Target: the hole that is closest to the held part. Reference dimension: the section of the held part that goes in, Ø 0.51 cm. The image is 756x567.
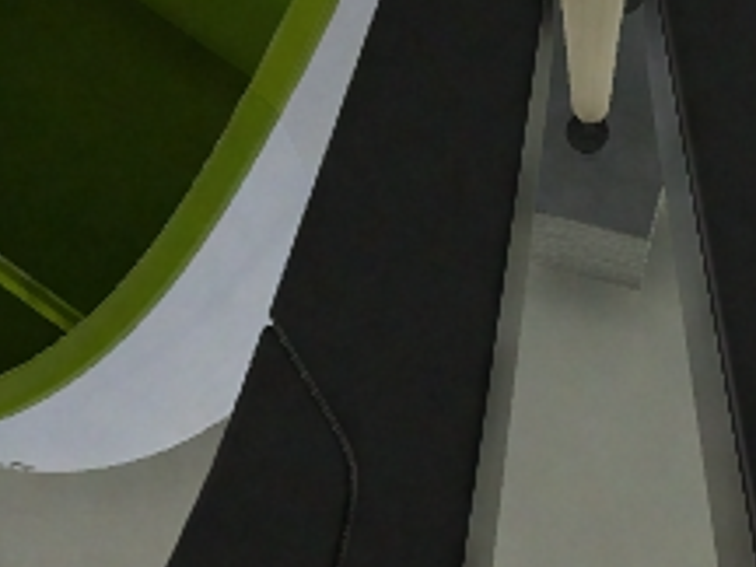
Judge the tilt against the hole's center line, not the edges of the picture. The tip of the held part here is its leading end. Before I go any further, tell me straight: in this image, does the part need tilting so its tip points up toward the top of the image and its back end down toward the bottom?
No
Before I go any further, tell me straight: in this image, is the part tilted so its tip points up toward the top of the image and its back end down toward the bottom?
Yes
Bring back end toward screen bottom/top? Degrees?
Toward screen top, 7°
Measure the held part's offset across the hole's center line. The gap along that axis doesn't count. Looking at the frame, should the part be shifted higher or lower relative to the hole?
Lower
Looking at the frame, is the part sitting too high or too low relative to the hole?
Too high
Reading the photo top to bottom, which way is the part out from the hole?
Toward the top
